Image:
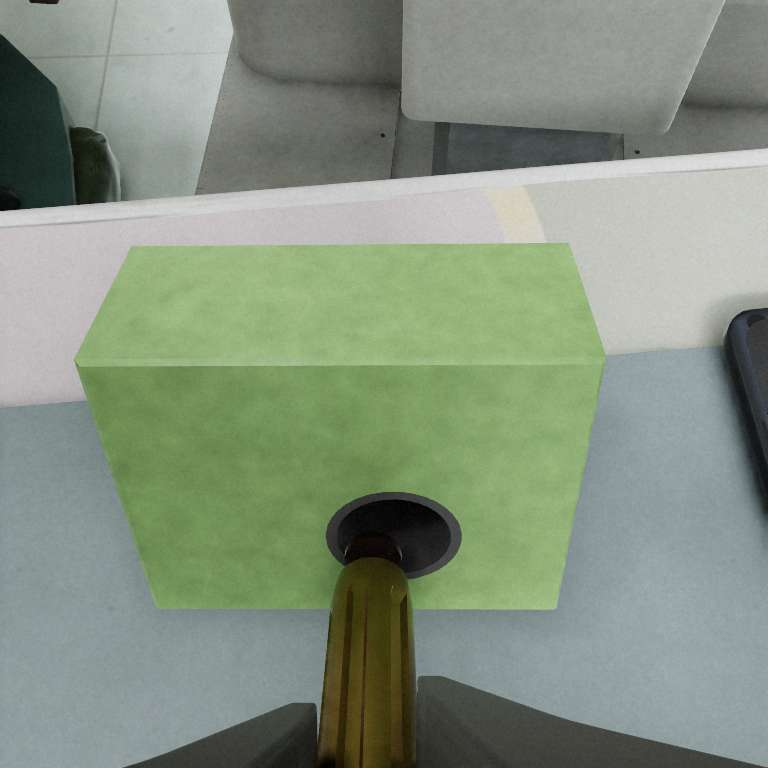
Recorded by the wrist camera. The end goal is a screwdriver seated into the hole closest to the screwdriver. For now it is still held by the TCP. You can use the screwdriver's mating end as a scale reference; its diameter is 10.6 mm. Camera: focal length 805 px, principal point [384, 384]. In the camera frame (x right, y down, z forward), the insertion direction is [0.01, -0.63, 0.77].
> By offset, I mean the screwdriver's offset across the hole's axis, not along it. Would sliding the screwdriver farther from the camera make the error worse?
Yes

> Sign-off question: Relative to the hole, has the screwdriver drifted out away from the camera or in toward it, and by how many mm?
Out away from the camera, 2 mm

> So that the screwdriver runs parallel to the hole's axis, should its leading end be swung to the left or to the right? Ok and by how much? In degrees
0 degrees

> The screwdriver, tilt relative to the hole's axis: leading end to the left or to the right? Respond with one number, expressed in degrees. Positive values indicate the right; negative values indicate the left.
0

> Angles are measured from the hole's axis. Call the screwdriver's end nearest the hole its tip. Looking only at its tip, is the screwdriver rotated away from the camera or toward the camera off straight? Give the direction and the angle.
Away from the camera, 14°

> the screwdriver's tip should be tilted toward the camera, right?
yes
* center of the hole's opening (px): [393, 538]
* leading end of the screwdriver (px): [373, 554]
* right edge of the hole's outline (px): [451, 539]
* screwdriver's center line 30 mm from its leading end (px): [368, 726]
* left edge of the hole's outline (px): [336, 537]
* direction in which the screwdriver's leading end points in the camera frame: [0.00, -0.43, 0.91]
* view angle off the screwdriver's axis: 37 degrees
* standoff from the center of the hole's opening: 0.1 cm
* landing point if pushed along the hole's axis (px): [373, 546]
